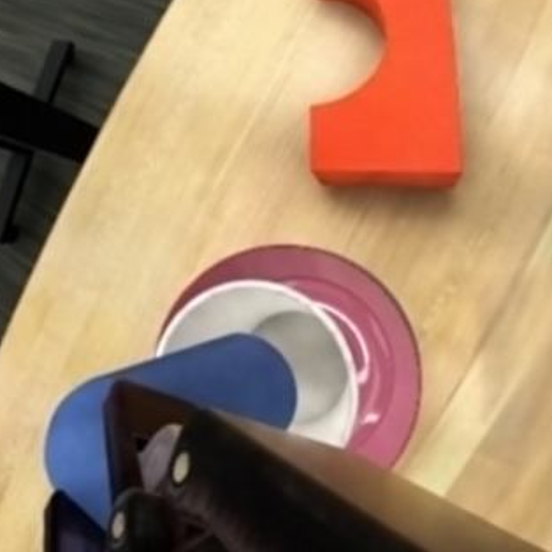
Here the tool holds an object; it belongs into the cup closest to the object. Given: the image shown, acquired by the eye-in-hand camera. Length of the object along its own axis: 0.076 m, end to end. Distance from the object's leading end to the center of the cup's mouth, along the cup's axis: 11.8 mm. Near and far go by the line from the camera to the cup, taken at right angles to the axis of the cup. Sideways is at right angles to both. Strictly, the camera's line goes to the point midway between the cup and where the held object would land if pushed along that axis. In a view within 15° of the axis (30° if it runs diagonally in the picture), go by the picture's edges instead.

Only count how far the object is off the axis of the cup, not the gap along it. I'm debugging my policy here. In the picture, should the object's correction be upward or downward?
Downward
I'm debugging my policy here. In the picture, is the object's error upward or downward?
Upward
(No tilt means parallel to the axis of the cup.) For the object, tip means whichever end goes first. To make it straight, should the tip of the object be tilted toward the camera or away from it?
The tip should be tilted 8° away from the camera.
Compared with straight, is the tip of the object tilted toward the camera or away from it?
The tip is tilted 8° toward the camera.
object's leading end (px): (242, 391)
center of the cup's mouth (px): (249, 395)
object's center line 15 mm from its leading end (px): (223, 401)
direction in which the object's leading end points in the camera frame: [0.45, -0.11, 0.88]
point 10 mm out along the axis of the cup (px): (241, 400)
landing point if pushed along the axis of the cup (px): (251, 386)
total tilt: 8°
